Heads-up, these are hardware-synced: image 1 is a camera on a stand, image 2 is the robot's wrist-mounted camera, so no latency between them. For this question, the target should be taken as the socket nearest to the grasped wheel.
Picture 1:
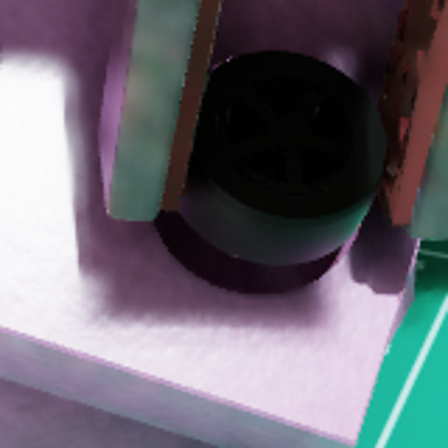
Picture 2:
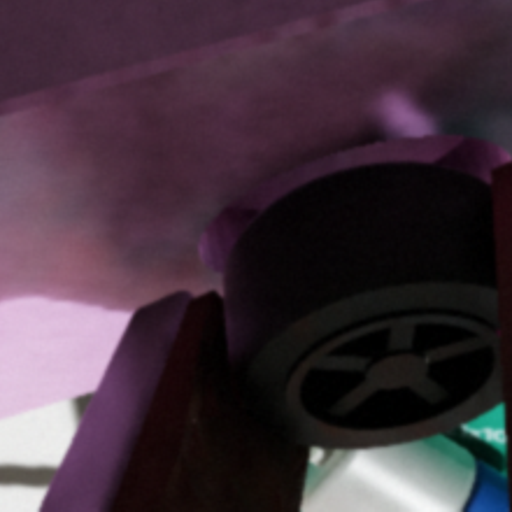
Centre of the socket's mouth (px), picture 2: (360, 213)
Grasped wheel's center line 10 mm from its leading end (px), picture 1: (287, 136)
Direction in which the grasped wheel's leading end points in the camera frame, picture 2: [-0.23, -0.70, 0.67]
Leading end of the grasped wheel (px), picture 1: (267, 180)
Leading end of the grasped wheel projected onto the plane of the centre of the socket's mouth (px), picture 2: (363, 212)
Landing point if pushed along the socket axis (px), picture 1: (261, 187)
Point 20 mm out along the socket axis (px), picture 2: (427, 452)
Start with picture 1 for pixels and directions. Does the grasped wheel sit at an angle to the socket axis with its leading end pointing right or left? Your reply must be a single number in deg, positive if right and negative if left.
0
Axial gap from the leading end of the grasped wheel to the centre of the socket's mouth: 3.7 mm
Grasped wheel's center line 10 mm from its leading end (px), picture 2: (395, 360)
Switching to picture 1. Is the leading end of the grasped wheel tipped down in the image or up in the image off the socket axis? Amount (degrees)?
16° down
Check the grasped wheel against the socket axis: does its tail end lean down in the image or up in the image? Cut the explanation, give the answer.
Up
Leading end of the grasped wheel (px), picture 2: (374, 253)
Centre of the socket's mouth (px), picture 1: (259, 188)
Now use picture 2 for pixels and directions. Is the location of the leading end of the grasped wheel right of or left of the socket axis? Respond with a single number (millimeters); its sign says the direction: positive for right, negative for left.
0.2
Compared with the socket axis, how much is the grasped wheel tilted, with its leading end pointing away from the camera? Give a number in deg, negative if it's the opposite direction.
16
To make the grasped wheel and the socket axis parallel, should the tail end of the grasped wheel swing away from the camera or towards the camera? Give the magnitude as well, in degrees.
16° away
